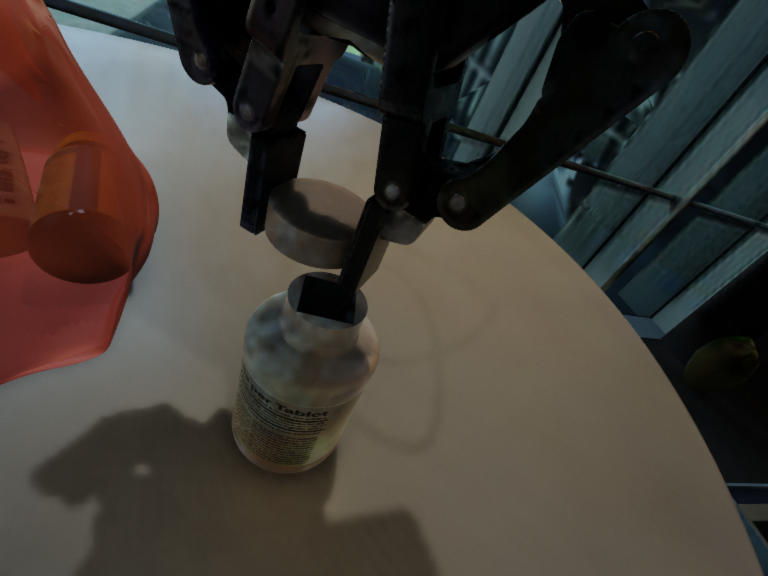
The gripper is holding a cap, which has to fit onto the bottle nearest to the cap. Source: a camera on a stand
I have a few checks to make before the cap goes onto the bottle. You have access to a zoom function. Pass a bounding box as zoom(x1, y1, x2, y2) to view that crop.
zoom(200, 200, 400, 400)
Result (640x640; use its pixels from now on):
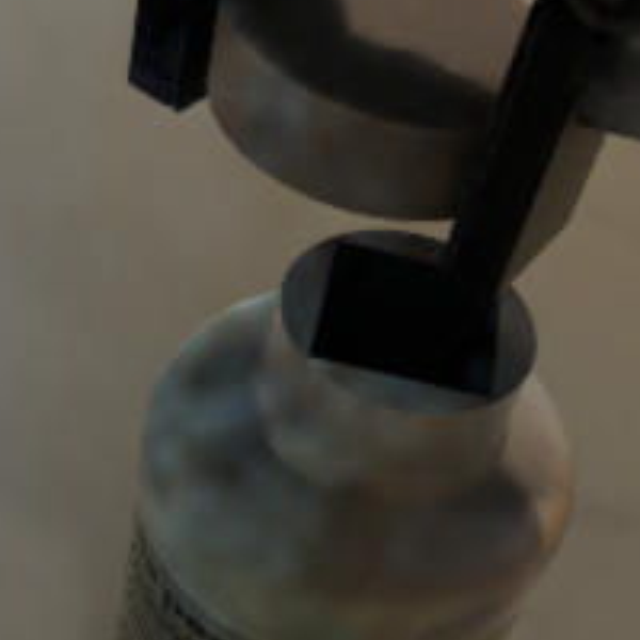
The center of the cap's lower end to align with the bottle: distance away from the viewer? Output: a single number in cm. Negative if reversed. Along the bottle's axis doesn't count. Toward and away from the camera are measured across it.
-1.68
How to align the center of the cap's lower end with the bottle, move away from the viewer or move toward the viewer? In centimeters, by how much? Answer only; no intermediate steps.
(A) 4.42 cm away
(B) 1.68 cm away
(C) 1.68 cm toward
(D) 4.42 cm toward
C
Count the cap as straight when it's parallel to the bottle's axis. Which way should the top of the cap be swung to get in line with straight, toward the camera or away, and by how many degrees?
Away from the camera, 2°
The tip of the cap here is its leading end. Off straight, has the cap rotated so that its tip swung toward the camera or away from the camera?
Away from the camera
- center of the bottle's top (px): (412, 315)
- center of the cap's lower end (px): (376, 110)
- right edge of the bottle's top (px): (538, 351)
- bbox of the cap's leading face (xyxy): [207, 15, 533, 221]
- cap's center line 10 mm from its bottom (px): (395, 41)
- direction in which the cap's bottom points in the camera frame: [-0.33, 0.70, 0.63]
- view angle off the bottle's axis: 48 degrees
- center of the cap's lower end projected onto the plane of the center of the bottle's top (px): (351, 206)
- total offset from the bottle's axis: 2.00 cm
